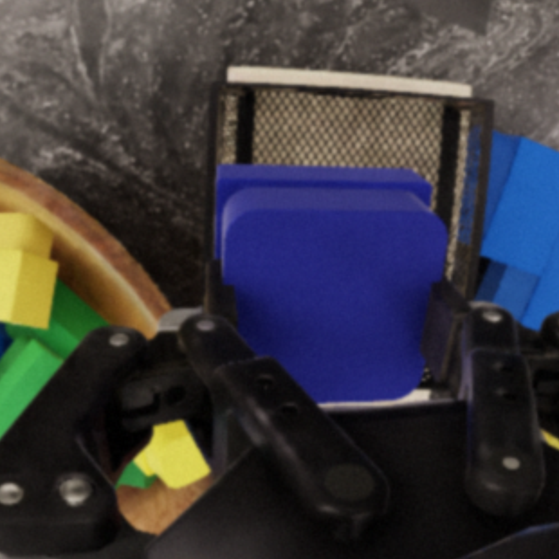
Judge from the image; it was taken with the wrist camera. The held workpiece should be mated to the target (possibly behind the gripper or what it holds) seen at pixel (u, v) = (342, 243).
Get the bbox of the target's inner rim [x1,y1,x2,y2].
[206, 85, 486, 388]
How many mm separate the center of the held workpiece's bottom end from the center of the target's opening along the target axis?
Can't tell exactly when looking along the axis: probably 11 to 33 mm. A look from the side would help.
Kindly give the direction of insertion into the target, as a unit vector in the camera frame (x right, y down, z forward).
[0.22, -0.15, 0.96]
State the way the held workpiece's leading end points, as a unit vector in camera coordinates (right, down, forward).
[0.01, -0.31, 0.95]
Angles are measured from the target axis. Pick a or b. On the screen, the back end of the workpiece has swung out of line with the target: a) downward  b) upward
a
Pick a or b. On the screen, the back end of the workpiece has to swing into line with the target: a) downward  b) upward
b
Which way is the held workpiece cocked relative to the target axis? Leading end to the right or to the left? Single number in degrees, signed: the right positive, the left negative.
-12
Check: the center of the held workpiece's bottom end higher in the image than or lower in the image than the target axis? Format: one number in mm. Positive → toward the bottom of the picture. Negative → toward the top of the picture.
2.8
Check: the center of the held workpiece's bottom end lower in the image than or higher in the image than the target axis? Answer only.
lower
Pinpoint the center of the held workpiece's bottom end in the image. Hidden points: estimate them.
(311,259)
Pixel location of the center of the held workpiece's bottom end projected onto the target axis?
(342,252)
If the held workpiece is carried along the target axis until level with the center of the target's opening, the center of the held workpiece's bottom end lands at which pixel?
(313,250)
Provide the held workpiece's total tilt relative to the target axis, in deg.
15
